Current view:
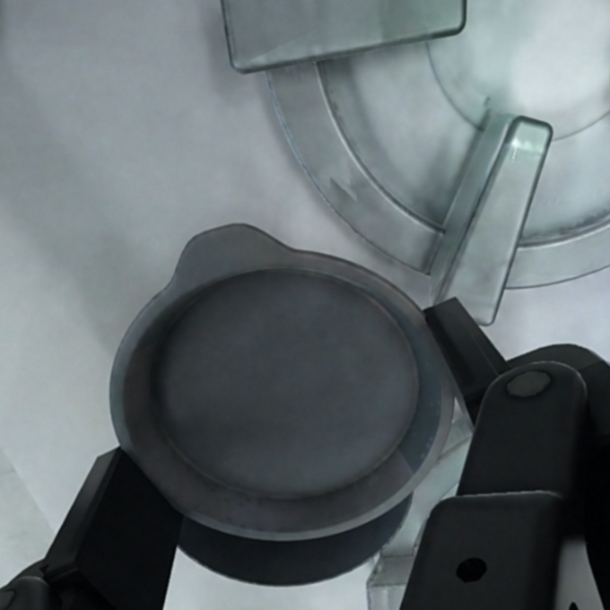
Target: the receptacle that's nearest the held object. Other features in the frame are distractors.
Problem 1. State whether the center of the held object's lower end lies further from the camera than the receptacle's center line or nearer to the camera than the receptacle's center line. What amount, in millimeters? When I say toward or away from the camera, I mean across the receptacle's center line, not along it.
nearer, 29.1 mm
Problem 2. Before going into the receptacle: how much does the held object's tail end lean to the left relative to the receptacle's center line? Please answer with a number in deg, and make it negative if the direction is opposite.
-1
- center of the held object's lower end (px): (286, 395)
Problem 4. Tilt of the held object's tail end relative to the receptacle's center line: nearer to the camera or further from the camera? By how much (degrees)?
further, 2 degrees
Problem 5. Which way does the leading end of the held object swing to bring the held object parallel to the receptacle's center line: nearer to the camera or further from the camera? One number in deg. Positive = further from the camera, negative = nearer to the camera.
2
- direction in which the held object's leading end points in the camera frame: [-0.08, -0.56, 0.82]
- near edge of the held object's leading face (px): (290, 259)
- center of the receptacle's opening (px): (284, 495)
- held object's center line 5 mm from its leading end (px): (286, 408)
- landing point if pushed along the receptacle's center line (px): (287, 387)
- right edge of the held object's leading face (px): (421, 397)
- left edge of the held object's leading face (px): (145, 392)
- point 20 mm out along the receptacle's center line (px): (282, 556)
